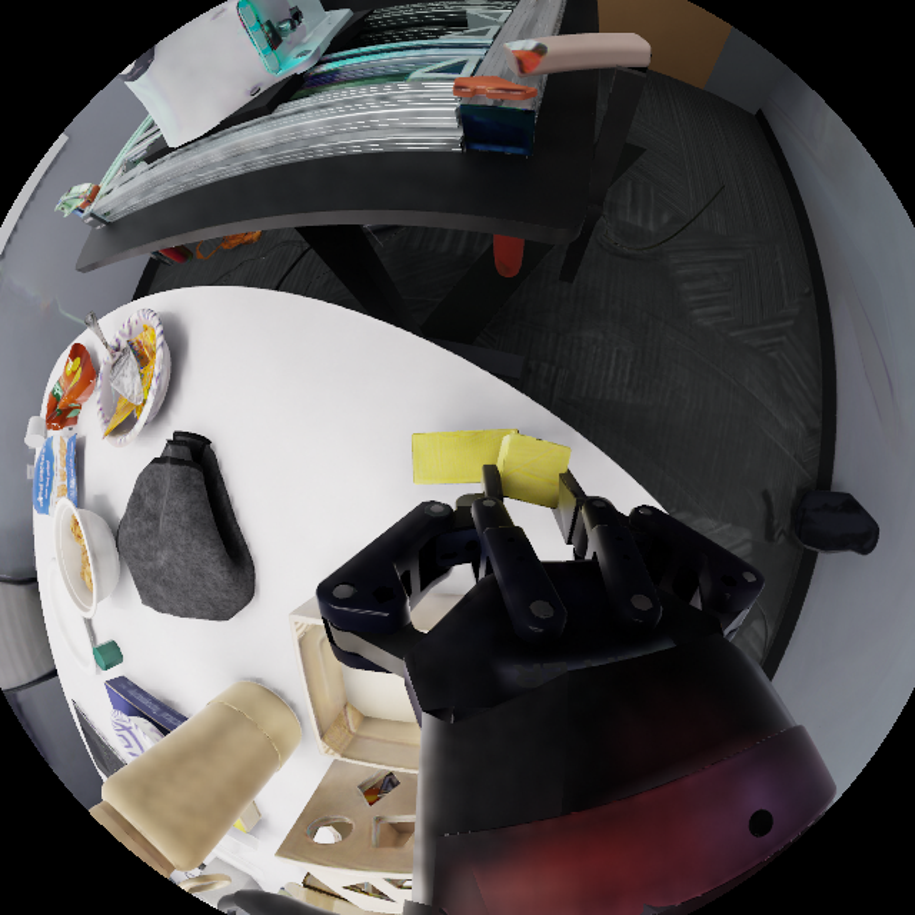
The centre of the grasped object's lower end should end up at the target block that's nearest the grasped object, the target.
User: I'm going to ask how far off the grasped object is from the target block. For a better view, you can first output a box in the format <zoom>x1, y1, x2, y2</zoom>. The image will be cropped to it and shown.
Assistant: <zoom>350, 310, 700, 660</zoom>
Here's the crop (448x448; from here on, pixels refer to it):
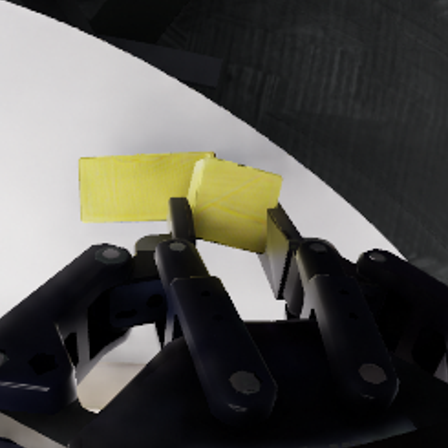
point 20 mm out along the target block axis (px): [142, 185]
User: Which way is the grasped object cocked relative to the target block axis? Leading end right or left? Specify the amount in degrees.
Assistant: 5° left
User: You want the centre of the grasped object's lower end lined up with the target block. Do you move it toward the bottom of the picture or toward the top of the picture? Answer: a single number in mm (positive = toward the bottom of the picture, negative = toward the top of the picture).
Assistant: -7
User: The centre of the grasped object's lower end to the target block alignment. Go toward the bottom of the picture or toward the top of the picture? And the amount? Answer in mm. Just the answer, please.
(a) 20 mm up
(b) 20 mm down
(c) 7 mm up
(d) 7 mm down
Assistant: c
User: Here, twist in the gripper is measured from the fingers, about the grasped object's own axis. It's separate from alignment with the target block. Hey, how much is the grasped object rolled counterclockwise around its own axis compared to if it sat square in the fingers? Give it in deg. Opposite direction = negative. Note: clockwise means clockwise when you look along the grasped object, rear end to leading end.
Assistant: -12
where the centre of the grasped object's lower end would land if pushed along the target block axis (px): [221, 204]
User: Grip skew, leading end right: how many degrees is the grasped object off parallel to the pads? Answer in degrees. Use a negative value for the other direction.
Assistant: 1
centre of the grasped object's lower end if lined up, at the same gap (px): [146, 187]
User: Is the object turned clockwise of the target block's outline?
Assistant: Yes.
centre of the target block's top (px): [147, 187]
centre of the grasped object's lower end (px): [222, 204]
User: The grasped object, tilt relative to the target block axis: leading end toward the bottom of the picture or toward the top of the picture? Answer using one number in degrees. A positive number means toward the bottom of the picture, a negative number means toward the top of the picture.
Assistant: -1
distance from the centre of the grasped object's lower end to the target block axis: 32 mm
